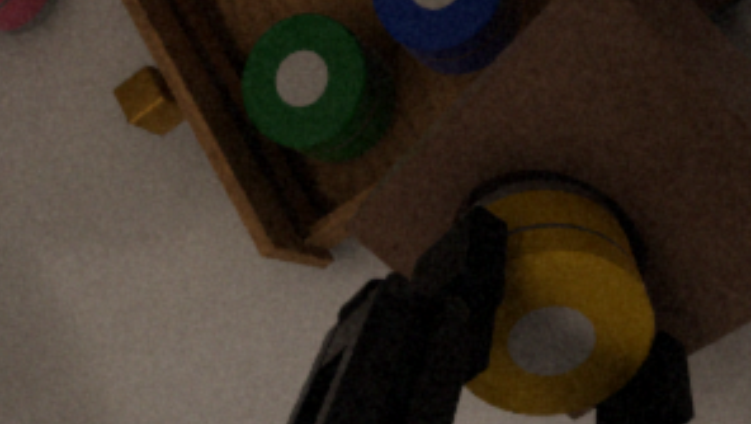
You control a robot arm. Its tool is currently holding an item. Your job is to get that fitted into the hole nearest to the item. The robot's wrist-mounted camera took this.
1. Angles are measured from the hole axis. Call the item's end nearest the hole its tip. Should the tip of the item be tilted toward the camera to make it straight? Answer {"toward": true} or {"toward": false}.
{"toward": true}
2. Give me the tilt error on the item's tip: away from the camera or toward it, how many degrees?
Away from the camera, 11°
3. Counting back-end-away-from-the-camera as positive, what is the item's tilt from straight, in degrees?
-11 degrees
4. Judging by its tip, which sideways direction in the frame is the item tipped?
Left
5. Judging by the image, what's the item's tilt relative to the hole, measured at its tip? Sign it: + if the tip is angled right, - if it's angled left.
-18°
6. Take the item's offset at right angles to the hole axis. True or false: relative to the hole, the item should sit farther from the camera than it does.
True
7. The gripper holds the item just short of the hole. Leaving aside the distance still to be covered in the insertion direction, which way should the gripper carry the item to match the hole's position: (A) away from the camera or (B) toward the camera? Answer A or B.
A
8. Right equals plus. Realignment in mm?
1.8 mm
